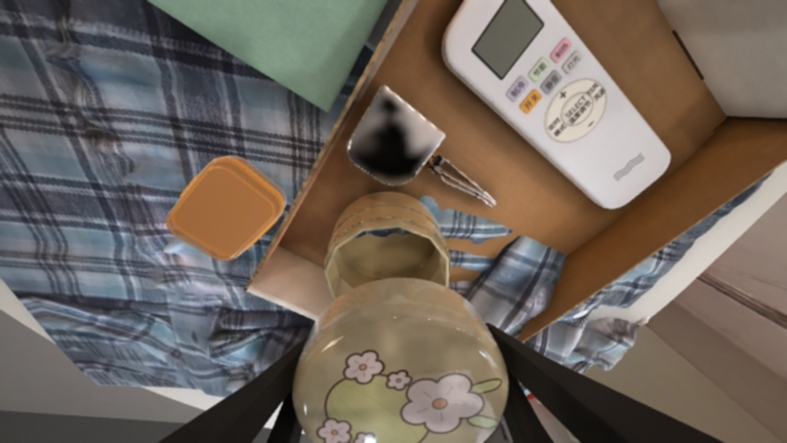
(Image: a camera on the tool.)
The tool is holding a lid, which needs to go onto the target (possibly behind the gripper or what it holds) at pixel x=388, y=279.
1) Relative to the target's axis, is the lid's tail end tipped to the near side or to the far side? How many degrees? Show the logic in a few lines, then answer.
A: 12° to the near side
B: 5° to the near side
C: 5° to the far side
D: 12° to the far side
If it were straight, the lid would be seen about 59° from end-on
It's seen about 47° from end-on
Its tail end leans 59 - 47 = 12° to the near side, so its leading end points to the far side
=> A
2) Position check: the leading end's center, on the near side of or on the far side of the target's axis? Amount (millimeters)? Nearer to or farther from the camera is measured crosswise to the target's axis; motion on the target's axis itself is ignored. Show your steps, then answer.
Leading end at (399, 359), target at (388, 279)
Gap along the axis ≈ 41.0 mm
Pushed straight on, it lands at (394, 286)
Its miss has a component of 7.4 px to the far side
Scale that way ≈ 1.35 px/mm
Offset = 7.4 / 1.35 = 5.5 mm
=> Far side, 5.5 mm
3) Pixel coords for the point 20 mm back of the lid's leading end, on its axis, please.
(402, 411)
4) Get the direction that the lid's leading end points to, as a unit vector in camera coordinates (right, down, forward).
[-0.03, -0.29, 0.96]
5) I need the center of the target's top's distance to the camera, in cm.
13.2 cm
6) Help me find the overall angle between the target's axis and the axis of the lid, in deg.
12°
